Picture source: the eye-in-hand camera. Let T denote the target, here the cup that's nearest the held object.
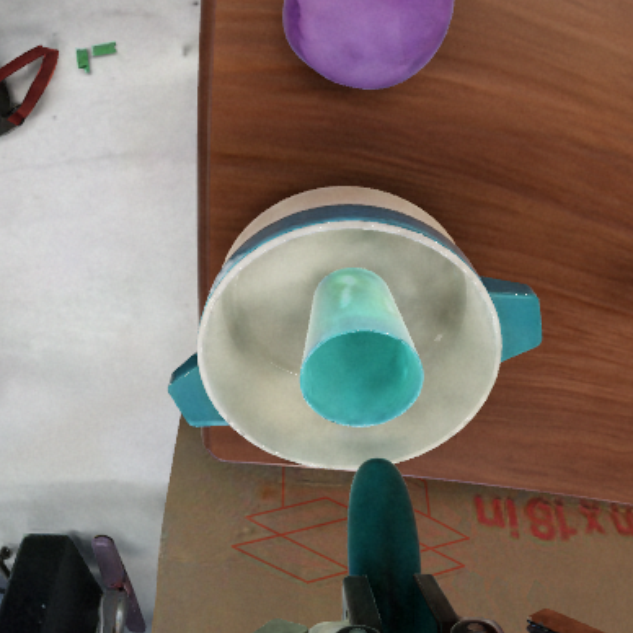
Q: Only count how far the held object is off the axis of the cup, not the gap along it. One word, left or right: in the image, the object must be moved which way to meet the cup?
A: left

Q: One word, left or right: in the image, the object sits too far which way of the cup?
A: right

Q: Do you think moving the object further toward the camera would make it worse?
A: No

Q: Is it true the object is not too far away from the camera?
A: No

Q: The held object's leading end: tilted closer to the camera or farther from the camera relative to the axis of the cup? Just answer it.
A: Closer
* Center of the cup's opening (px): [361, 381]
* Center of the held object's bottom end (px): [376, 463]
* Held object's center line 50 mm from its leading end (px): [385, 592]
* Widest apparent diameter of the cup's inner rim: 119 px
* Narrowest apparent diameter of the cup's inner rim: 93 px
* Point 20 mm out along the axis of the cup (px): [365, 414]
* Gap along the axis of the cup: 33.5 mm
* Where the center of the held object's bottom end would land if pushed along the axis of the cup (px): [369, 404]
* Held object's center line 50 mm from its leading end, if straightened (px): [387, 580]
